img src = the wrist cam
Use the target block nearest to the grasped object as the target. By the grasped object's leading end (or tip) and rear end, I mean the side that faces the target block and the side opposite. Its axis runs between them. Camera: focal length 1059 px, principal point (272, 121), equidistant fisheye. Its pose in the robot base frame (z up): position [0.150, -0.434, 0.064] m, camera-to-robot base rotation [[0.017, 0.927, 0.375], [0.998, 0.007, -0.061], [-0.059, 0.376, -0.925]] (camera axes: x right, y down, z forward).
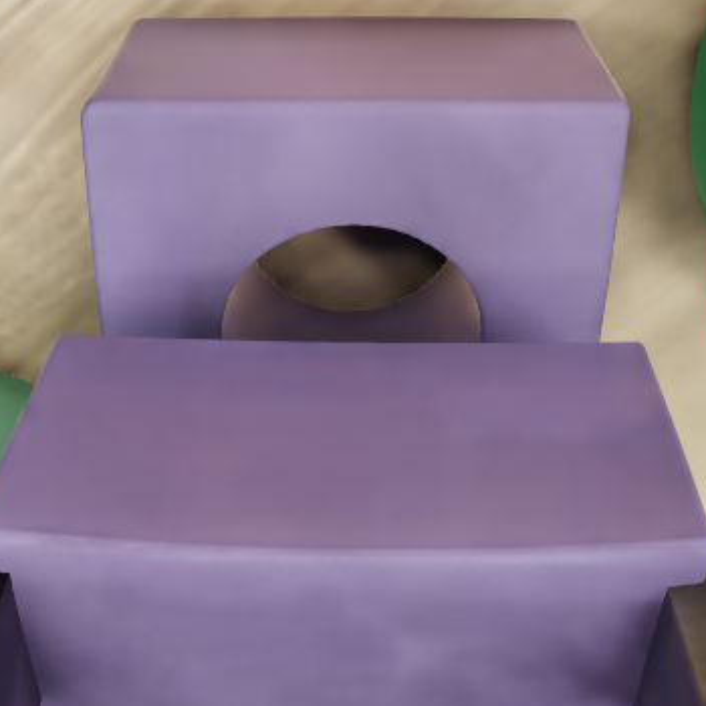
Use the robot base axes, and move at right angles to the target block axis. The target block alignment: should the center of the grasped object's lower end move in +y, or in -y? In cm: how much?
0.1 cm +y

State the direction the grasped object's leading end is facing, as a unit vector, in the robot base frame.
[0.00, 0.01, -1.00]

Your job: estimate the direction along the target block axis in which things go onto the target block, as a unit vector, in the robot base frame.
[0.00, 0.00, -1.00]

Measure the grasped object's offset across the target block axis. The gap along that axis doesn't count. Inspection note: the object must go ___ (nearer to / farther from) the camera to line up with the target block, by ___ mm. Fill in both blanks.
Nearer to, 5 mm

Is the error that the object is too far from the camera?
Yes

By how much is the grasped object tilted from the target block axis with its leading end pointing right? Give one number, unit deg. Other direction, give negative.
1

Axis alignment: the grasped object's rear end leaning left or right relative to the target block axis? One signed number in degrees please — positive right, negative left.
-1

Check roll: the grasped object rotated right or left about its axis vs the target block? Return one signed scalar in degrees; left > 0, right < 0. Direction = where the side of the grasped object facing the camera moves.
0

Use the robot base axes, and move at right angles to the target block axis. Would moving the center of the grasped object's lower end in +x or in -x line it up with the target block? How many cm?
0.5 cm -x

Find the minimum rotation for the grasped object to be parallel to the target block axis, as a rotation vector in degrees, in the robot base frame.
[-1, 0, 0]

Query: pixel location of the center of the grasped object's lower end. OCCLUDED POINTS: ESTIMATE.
(346, 455)

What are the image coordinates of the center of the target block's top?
(351, 341)

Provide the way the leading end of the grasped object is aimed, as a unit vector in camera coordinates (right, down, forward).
[0.07, -0.38, 0.92]

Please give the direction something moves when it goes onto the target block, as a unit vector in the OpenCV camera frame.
[0.06, -0.38, 0.92]

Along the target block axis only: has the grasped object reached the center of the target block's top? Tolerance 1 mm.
no

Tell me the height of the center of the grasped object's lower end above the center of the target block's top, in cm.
2.0

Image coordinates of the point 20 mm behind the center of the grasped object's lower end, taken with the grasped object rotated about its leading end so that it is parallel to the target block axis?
(346, 559)

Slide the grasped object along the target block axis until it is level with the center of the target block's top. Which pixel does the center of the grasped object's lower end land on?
(346, 370)
